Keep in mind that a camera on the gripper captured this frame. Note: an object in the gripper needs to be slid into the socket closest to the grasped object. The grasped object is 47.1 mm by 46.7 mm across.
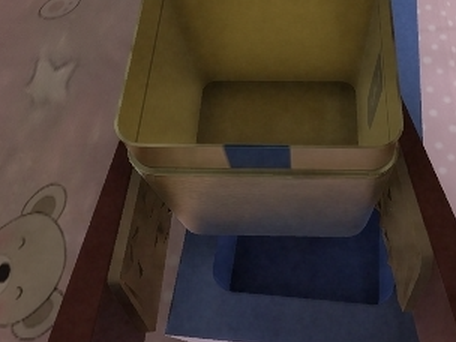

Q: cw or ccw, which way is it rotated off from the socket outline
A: ccw
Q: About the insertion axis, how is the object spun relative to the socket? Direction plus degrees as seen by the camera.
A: CCW 4°
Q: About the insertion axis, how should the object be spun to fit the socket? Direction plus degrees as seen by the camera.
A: CW 4°
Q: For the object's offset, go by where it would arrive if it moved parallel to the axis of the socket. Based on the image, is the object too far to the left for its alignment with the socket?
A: Yes
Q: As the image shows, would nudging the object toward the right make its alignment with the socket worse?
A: No
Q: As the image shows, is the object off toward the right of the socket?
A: No
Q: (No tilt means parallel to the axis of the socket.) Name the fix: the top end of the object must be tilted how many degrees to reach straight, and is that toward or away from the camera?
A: 2 degrees away from the camera
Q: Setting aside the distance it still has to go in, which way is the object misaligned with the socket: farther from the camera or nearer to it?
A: Farther
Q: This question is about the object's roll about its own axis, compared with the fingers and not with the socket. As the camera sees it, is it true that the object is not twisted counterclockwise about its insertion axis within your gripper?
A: Yes
